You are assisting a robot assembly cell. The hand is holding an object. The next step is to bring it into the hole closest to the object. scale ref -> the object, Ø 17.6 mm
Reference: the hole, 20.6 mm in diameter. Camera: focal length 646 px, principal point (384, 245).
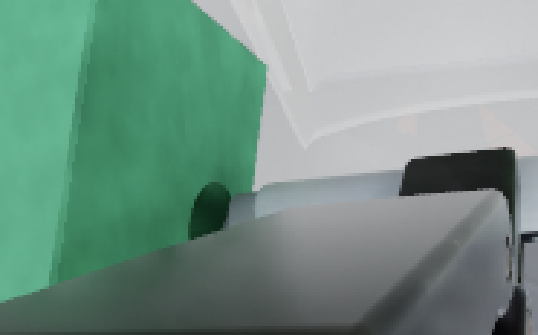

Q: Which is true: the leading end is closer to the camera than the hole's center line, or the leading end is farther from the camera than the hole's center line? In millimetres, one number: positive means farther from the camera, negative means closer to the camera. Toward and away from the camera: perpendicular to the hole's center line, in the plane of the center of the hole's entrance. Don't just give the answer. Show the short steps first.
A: Leading end at (224, 225), hole at (213, 226)
Gap along the axis ≈ 1.6 mm
Pushed straight in, it lands at (218, 225)
Its miss has a component of 5.0 px farther from the camera
Scale that way ≈ 2.16 px/mm
Offset = 5.0 / 2.16 = 2.3 mm
=> 2.3

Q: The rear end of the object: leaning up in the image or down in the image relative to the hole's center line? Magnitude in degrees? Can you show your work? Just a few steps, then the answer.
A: Leading end at (224, 225)
10 mm back along its center line: (262, 222)
If it were straight, that would be at (263, 229)
The difference has a component of 6.9 px up in the image
At about 4.33 px/mm, that's 6.9 / 4.33 = 1.6 mm
Its rear end leans asin(1.6 / 10) = 9° that way, so its leading end points down in the image
=> Up, 9 degrees

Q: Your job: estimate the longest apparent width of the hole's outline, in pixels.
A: 89 px

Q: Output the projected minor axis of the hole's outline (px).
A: 45 px

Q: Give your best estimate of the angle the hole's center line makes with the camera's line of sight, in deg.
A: 61 degrees

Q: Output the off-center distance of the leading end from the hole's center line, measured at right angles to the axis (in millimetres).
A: 2.4 mm
